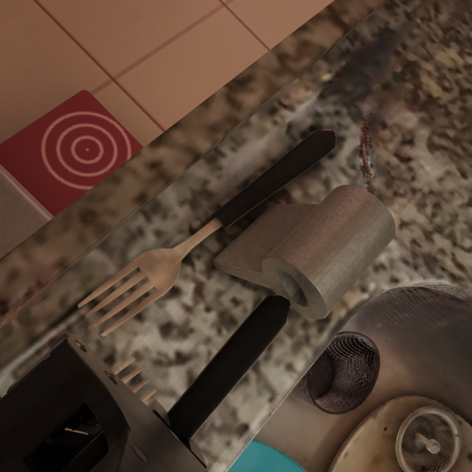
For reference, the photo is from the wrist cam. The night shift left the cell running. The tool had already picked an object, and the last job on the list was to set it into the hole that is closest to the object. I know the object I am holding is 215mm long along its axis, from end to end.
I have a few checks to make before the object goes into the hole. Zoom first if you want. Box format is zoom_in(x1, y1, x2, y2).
zoom_in(170, 240, 340, 410)
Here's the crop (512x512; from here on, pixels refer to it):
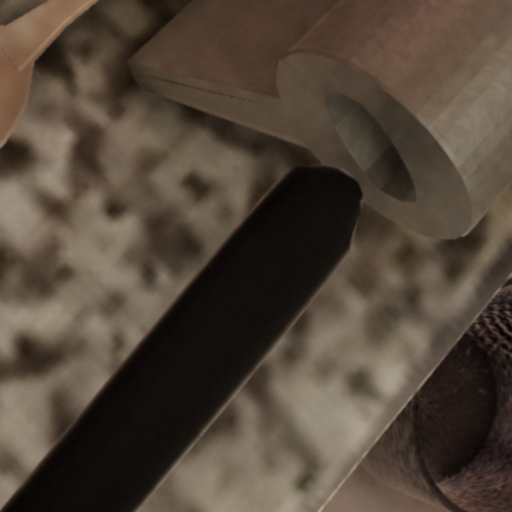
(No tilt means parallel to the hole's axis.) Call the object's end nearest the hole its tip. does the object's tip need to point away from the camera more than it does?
no
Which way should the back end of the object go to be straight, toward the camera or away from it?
Away from the camera, by 15°.
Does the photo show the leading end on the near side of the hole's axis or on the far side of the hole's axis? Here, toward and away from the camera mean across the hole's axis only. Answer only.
far side
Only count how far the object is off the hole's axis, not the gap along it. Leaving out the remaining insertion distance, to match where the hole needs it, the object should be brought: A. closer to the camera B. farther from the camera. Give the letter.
A
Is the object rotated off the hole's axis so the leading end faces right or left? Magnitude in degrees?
left, 2°
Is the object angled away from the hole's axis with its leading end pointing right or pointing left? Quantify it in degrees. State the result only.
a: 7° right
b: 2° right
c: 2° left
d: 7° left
c
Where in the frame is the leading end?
(339, 186)
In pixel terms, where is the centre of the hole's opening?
(370, 147)
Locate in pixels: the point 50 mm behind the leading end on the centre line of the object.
(134, 433)
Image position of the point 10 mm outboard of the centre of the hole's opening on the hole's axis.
(326, 195)
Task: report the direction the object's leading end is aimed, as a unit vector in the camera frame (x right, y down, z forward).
[0.58, -0.53, 0.62]
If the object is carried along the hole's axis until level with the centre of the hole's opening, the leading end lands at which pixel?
(360, 163)
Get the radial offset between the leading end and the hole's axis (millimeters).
6.9 mm
